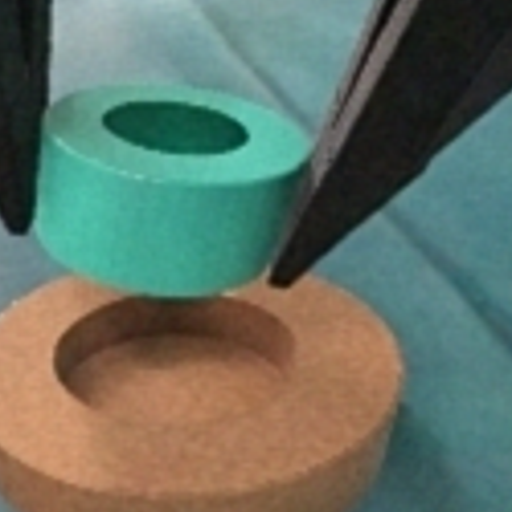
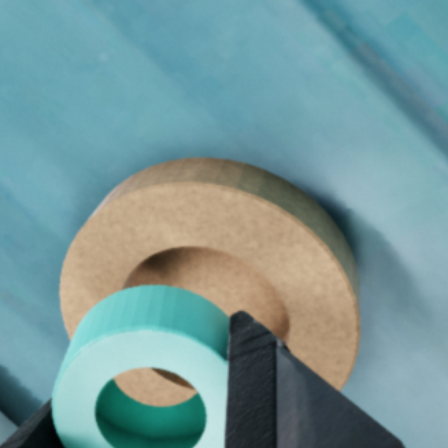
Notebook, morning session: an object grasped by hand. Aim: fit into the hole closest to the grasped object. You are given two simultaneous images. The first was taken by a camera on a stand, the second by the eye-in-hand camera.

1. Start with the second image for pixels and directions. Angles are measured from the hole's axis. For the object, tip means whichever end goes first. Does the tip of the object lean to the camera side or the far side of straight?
It leans to the far side, by 8.4°.
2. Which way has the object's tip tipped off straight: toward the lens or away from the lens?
Away from the lens, by 8.4°.
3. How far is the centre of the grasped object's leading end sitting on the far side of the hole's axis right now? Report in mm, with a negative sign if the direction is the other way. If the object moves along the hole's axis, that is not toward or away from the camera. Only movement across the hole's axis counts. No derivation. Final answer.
-0.3
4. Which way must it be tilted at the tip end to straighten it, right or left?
right
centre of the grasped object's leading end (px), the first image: (152, 234)
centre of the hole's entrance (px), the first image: (171, 349)
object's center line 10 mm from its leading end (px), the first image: (164, 180)
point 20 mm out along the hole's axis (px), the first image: (172, 254)
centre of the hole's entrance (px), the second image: (201, 322)
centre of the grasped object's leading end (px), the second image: (158, 364)
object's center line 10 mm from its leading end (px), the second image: (154, 389)
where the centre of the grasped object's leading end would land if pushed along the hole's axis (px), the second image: (179, 312)
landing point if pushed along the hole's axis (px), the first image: (153, 335)
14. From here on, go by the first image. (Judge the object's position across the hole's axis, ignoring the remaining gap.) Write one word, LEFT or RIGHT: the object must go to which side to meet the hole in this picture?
RIGHT
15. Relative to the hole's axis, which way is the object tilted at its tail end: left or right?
right
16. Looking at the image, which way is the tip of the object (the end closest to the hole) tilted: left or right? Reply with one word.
left
